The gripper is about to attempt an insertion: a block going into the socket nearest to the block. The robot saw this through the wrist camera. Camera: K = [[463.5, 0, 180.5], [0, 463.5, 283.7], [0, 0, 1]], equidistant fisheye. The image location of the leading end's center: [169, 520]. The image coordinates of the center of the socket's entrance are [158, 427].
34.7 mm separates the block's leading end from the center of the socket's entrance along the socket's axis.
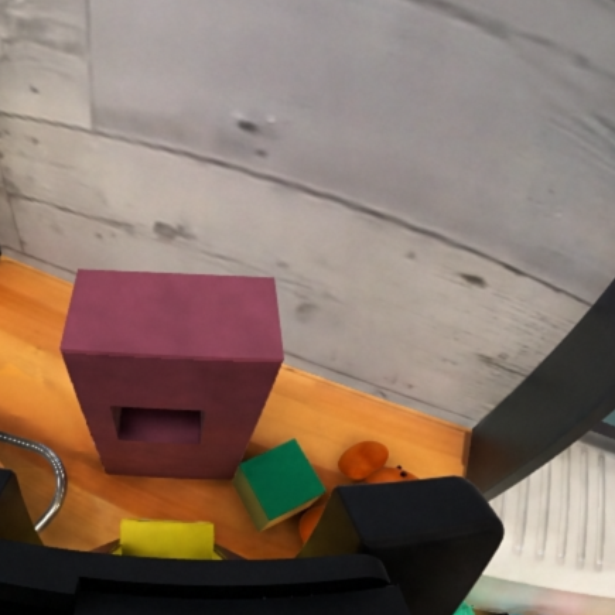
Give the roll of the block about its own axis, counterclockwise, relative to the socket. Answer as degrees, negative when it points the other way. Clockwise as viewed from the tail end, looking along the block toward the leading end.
1
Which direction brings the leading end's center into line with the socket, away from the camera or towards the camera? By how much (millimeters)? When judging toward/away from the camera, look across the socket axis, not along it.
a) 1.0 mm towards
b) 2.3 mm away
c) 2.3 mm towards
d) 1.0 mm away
c
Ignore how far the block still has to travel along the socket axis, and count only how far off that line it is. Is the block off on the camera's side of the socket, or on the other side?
the other side
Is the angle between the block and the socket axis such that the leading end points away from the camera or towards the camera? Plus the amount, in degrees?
towards, 13°
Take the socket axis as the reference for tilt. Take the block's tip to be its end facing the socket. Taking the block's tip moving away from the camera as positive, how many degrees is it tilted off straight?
-13°
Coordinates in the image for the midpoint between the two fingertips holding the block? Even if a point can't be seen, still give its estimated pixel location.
[163, 551]
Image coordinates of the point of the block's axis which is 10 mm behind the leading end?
[167, 548]
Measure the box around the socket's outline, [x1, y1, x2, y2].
[109, 405, 205, 444]
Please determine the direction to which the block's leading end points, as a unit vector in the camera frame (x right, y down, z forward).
[0.04, -0.88, 0.46]
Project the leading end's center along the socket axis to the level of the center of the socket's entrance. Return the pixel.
[173, 430]
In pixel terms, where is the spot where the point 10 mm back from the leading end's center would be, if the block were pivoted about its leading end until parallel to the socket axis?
[167, 548]
